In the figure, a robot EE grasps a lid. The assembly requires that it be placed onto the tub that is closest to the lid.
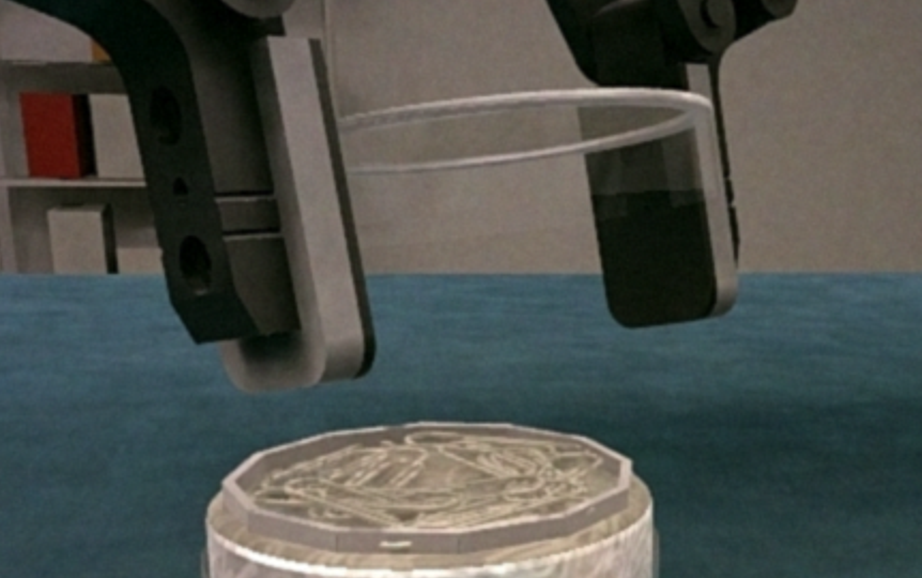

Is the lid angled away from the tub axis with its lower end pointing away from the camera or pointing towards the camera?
towards
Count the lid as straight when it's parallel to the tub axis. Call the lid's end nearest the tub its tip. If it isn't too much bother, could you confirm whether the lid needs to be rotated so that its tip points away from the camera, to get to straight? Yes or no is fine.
Yes
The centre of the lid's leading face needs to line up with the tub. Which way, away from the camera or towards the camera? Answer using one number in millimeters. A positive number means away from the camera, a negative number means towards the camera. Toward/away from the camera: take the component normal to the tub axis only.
-5.4
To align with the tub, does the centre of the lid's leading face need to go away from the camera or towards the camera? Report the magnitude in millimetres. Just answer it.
towards, 5.4 mm
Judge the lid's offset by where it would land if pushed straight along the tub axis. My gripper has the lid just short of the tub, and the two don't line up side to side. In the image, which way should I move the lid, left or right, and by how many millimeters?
Left, 9.3 mm
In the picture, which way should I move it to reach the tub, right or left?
left
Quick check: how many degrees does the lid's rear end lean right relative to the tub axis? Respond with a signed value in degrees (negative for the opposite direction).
-8
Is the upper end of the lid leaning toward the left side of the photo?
Yes
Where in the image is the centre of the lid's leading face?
(499, 222)
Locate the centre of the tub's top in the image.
(436, 469)
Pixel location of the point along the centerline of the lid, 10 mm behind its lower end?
(487, 146)
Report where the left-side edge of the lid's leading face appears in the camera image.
(265, 249)
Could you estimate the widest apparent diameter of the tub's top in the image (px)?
410 px
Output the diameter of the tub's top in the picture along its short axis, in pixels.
109 px
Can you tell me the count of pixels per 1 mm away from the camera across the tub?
2.0
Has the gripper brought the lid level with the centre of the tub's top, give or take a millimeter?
no
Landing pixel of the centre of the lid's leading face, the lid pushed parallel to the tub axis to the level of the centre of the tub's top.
(504, 457)
